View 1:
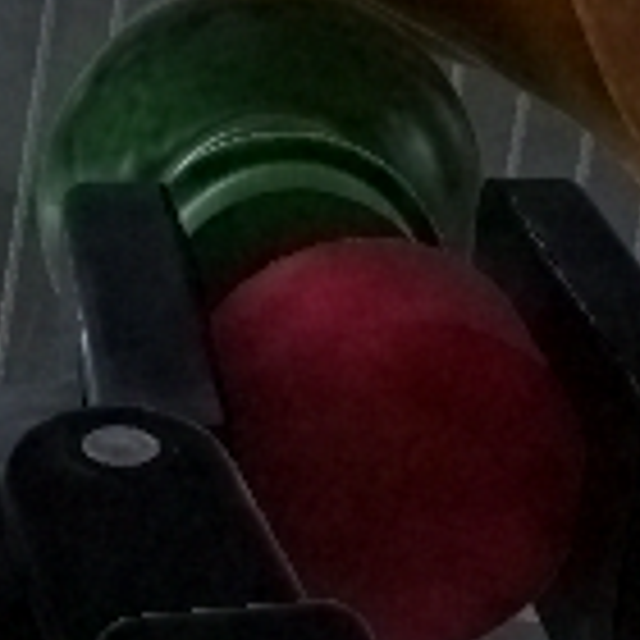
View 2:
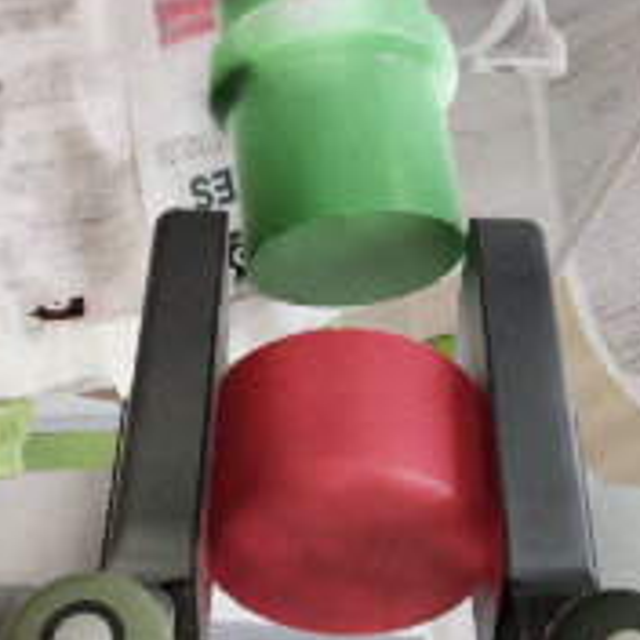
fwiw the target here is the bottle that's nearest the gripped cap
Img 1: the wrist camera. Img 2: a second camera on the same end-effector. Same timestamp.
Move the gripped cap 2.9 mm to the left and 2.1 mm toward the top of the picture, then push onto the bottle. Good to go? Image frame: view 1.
Not yet. Tilt the gripped cap's rear end 9° to the left and 17° toward the top of the picture, pivoting on its leading end. Then make that move, and guide it straight on.
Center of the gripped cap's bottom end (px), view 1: (352, 404)
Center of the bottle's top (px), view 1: (296, 336)
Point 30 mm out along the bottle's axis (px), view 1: (319, 415)
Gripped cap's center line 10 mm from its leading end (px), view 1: (386, 479)
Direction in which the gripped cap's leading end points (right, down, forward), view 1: [-0.10, -0.42, 0.90]
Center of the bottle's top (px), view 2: (356, 262)
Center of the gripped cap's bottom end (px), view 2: (346, 415)
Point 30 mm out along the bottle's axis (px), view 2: (402, 594)
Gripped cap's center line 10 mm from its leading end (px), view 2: (344, 517)
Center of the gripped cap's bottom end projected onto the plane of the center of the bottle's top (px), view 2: (326, 256)
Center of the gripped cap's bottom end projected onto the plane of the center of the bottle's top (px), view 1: (338, 365)
